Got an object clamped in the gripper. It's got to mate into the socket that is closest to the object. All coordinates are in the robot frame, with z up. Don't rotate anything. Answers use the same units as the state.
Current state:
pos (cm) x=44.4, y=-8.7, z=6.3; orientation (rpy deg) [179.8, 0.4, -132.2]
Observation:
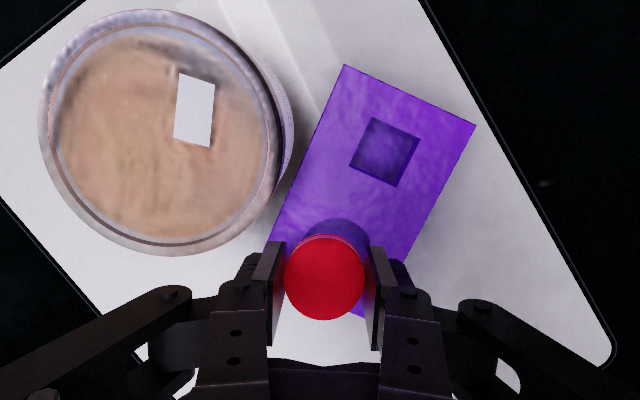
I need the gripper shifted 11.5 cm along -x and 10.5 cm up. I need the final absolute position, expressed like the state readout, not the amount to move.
x=32.9, y=-8.7, z=16.8
